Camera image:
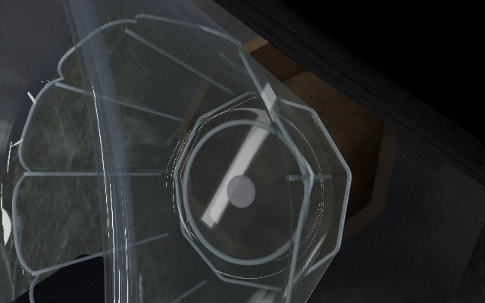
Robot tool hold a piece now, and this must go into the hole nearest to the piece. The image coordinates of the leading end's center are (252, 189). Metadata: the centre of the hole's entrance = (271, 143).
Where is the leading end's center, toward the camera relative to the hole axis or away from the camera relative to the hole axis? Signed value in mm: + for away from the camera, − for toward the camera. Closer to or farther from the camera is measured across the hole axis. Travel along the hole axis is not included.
1.1
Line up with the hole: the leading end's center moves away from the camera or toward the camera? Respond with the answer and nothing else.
Toward
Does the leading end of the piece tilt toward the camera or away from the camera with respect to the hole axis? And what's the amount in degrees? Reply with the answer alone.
1° toward
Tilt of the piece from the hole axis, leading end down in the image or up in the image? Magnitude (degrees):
4° up
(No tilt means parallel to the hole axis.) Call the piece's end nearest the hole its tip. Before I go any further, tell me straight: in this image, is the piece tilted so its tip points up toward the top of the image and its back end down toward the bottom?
Yes
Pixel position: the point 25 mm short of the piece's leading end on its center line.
(208, 195)
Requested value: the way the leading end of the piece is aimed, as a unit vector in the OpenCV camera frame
[0.49, 0.03, 0.87]
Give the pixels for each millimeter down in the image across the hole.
3.0
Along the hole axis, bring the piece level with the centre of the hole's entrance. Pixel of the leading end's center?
(260, 190)
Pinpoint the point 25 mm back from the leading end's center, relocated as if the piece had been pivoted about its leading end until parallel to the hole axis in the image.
(210, 188)
